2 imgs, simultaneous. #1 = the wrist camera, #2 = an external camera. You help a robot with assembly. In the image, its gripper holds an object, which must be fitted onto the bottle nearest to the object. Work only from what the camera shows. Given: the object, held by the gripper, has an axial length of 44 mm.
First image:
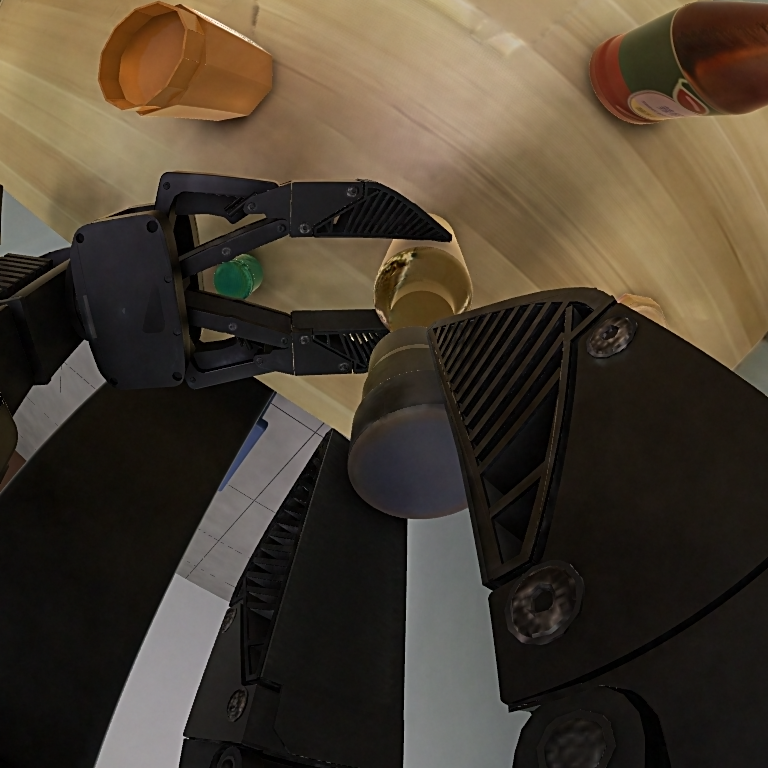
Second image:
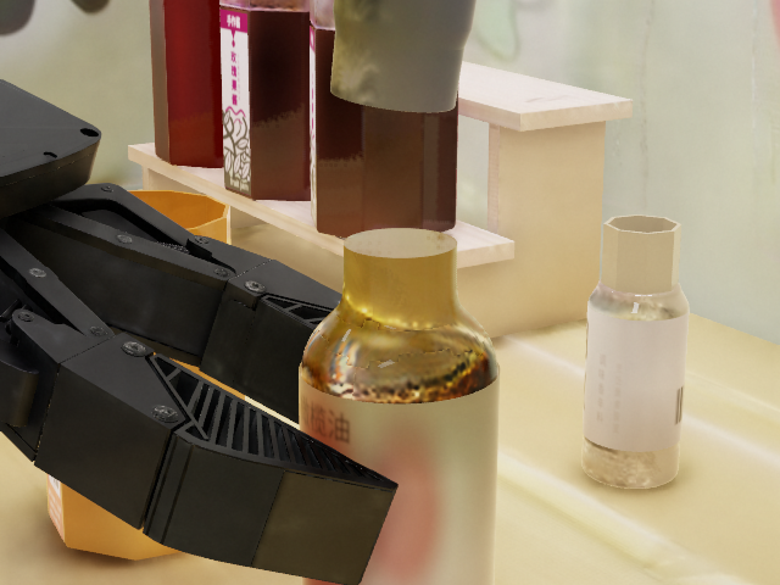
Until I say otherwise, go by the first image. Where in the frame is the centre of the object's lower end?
[413, 366]
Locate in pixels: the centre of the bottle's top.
[421, 322]
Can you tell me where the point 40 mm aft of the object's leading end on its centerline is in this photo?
[427, 455]
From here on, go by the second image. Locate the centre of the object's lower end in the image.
[392, 99]
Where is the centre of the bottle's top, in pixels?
[400, 242]
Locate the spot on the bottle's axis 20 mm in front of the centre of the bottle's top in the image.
[401, 152]
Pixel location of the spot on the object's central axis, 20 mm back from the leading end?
[404, 4]
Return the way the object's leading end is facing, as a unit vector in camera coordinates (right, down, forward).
[-0.13, 0.95, 0.29]
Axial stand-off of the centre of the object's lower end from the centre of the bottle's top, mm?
32 mm
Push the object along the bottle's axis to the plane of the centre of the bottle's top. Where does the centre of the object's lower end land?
[391, 242]
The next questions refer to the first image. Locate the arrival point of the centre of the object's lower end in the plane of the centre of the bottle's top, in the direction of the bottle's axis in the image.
[417, 324]
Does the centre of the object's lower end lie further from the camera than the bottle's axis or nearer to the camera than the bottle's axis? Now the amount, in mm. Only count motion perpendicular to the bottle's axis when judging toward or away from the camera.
Further, 1 mm
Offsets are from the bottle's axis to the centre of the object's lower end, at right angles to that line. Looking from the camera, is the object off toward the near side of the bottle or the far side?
Far side
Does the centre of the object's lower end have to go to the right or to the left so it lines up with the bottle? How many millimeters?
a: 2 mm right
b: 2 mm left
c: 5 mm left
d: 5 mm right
a
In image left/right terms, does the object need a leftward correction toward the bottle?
No
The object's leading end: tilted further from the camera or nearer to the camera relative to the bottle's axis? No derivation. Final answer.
Further
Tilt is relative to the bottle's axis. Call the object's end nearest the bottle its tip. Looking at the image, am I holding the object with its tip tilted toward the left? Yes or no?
Yes
